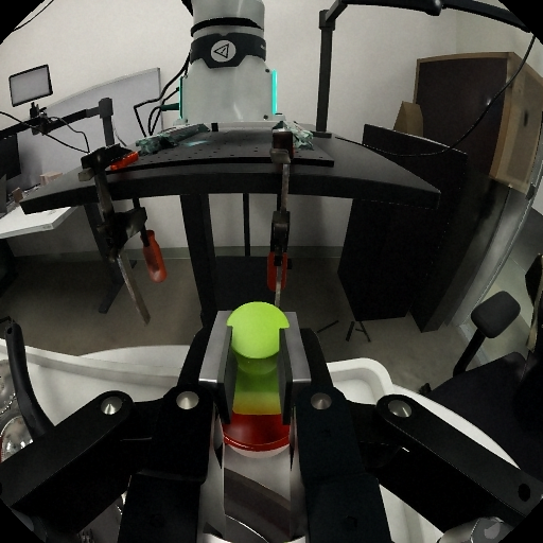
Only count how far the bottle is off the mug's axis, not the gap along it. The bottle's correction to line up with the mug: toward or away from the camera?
Away
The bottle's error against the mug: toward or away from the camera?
Toward
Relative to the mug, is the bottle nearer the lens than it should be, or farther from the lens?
Nearer
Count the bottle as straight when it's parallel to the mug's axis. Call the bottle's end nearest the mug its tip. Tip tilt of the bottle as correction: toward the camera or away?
As correction, the tip should be tilted 11° toward the camera.
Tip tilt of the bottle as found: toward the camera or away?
As found, the tip is tilted 11° away from the camera.
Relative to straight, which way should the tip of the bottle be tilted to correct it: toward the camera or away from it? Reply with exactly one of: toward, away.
toward
